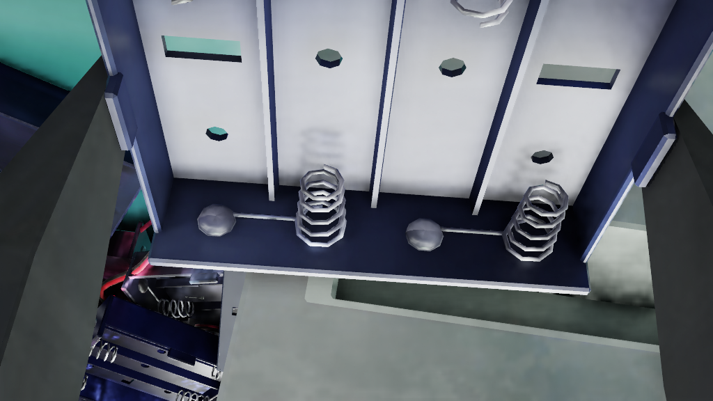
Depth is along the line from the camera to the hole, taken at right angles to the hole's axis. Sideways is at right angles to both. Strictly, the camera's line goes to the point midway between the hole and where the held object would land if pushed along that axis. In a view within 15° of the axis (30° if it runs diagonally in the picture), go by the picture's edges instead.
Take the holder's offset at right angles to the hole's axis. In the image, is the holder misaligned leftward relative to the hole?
Yes
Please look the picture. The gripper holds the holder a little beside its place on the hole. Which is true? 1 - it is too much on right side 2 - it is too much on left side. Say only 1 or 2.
2
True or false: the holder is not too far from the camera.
True
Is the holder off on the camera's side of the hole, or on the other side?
the camera's side
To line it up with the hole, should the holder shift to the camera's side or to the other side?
the other side
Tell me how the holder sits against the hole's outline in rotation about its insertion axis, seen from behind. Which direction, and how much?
Counterclockwise, 4 degrees
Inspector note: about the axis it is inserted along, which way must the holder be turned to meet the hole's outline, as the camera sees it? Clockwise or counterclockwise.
clockwise
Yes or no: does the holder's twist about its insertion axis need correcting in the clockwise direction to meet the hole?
Yes
